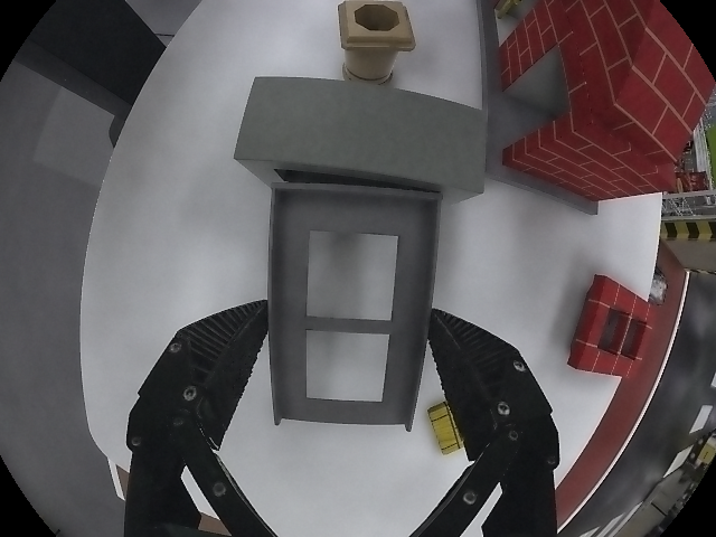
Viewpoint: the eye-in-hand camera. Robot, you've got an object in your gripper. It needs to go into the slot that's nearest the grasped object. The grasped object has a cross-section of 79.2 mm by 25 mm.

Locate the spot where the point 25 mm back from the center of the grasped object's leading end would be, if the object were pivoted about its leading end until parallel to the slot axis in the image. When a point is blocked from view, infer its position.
[350, 239]
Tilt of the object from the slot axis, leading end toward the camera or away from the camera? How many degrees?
3.8° toward
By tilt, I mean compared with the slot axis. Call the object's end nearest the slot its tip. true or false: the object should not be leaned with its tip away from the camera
false
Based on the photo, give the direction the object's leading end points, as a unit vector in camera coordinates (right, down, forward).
[0.06, -0.99, -0.14]
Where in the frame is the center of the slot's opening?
[356, 184]
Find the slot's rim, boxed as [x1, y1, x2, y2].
[272, 168, 441, 200]
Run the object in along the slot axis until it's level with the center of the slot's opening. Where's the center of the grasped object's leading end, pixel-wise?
[357, 181]
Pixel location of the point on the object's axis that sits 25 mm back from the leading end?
[353, 239]
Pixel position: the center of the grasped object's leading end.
[356, 189]
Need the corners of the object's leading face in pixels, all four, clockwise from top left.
[271, 182], [443, 193], [428, 199], [283, 189]
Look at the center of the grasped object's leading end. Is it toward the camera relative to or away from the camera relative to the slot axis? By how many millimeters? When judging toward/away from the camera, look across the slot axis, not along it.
Unclear from this view: probably between 9.0 mm toward and 2.0 mm away. I'd look again from closer, or from another side.
